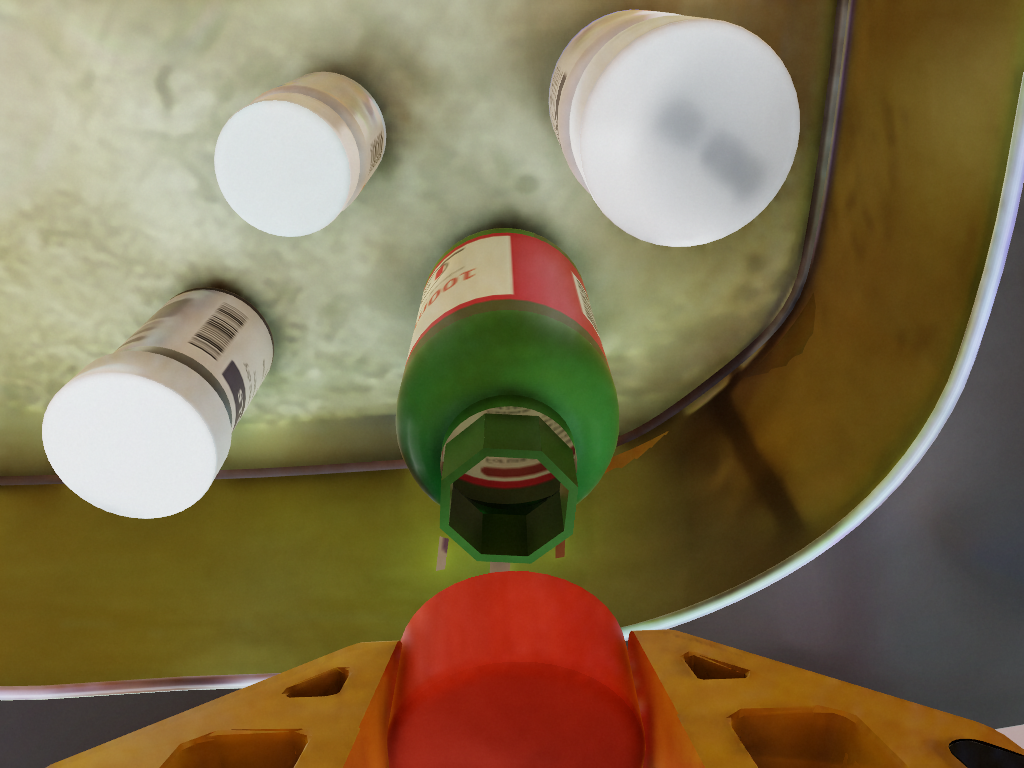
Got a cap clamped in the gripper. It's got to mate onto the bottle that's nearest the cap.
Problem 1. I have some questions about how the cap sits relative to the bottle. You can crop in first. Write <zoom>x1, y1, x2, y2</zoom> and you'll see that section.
<zoom>280, 318, 730, 768</zoom>
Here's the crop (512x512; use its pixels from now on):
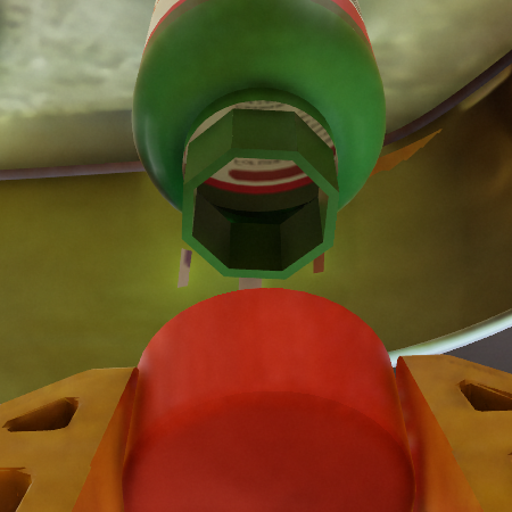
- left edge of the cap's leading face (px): (134, 392)
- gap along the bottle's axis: 29.2 mm
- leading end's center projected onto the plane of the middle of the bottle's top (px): (261, 226)
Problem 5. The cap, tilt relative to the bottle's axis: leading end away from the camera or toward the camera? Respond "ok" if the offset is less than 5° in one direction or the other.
ok
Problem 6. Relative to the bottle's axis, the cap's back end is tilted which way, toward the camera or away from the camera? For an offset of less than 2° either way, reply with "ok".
ok
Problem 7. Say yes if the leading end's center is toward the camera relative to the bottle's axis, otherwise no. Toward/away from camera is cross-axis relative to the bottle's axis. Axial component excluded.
no
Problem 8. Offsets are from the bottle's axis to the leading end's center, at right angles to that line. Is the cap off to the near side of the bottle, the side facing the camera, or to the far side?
far
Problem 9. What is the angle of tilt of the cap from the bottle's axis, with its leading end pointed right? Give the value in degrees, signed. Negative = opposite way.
0
